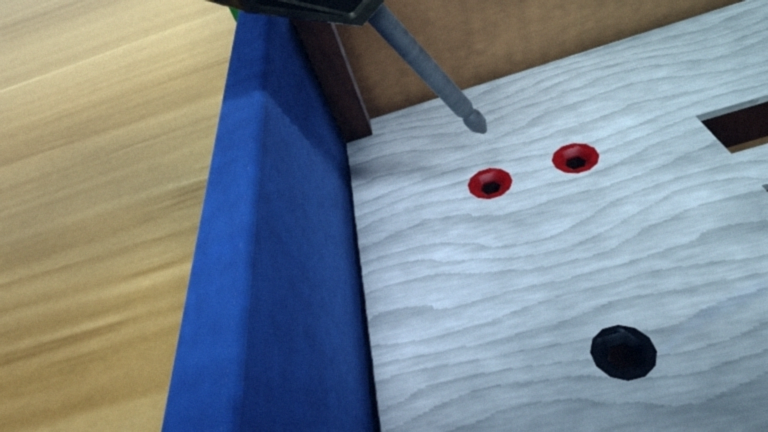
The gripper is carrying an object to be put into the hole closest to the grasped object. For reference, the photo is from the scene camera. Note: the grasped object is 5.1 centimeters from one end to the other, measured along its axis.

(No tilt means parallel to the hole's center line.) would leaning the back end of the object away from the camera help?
yes

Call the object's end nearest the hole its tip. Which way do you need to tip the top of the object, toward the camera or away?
away

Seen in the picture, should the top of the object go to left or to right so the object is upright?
right

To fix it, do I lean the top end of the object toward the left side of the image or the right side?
Right side

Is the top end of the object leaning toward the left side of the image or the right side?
Left side

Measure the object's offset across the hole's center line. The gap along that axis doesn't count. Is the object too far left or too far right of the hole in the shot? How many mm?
Right, 1 mm

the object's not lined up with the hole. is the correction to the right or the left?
to the left

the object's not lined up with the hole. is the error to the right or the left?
to the right
